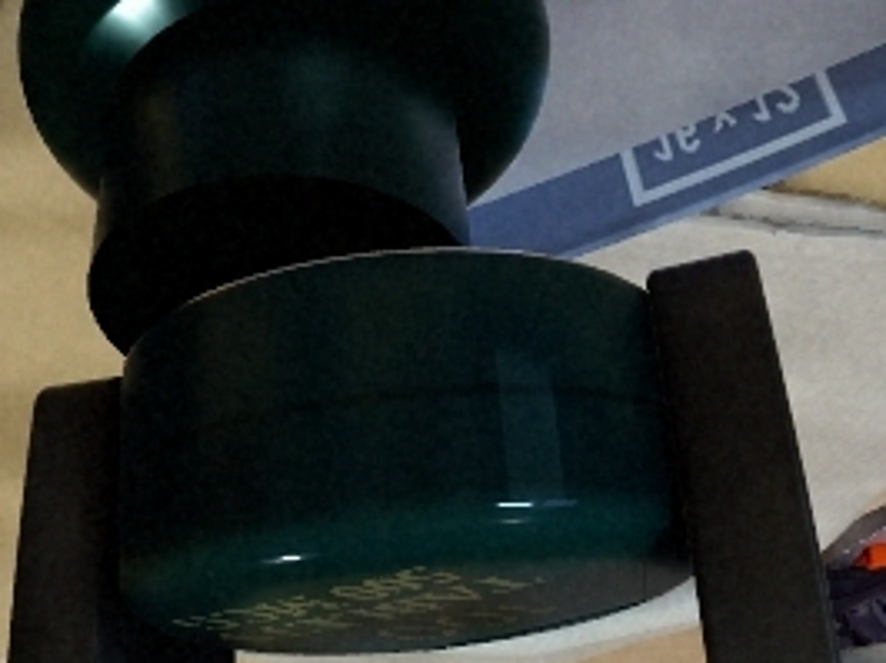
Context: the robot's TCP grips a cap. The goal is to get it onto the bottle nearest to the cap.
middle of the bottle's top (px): (282, 305)
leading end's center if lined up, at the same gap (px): (282, 404)

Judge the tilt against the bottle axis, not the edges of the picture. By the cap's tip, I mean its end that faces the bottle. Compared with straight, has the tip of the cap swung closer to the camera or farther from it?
closer

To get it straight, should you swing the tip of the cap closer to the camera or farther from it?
farther
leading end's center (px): (398, 370)

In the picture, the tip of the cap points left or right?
left
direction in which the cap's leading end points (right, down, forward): [-0.11, -0.81, 0.58]
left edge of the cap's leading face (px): (125, 383)
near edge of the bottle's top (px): (270, 173)
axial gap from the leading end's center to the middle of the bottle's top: 9 mm

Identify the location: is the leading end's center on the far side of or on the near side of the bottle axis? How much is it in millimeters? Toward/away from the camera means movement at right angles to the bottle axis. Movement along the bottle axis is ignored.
near side, 4 mm

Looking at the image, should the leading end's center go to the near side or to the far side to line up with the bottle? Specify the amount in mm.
far side, 4 mm
